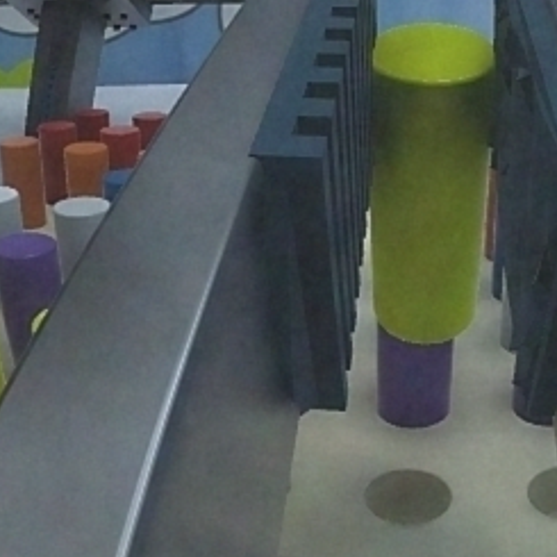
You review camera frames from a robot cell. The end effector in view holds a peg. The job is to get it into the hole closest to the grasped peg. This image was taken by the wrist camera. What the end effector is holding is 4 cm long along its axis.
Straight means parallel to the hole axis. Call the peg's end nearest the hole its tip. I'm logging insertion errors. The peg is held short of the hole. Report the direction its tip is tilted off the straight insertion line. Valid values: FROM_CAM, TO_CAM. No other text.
FROM_CAM
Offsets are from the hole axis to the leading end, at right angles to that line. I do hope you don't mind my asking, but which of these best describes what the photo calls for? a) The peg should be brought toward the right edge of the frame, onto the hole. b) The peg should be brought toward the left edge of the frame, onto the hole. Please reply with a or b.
b
